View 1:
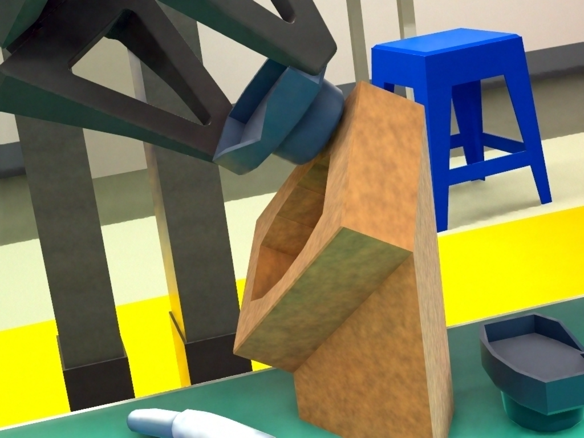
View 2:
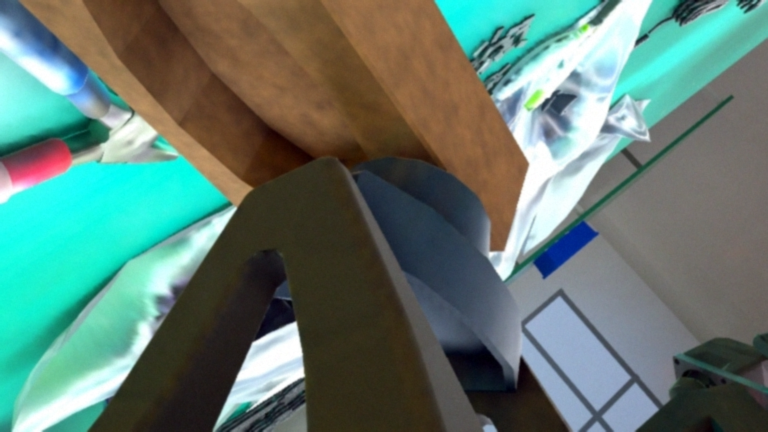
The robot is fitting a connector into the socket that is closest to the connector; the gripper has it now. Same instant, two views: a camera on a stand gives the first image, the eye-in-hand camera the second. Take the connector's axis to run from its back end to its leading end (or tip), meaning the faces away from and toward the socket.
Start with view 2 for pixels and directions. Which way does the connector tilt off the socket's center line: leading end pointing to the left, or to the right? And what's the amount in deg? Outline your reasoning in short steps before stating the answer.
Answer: Leading end at (417, 202)
10 mm back along its center line: (405, 254)
If it were straight, that would be at (398, 251)
The difference has a component of 7.3 px to the right
At about 6.18 px/mm, that's 7.3 / 6.18 = 1.2 mm
Its back end leans asin(1.2 / 10) = 7° that way, so its leading end points to the left
Final answer: left, 7°
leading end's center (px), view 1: (322, 130)
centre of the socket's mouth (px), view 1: (289, 230)
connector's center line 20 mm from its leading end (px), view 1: (265, 99)
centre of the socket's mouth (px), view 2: (243, 109)
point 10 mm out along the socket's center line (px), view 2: (216, 154)
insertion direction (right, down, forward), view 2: [0.33, -0.79, 0.51]
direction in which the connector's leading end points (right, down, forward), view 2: [0.21, -0.83, 0.51]
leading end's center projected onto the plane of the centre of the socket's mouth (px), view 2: (421, 191)
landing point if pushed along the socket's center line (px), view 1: (330, 133)
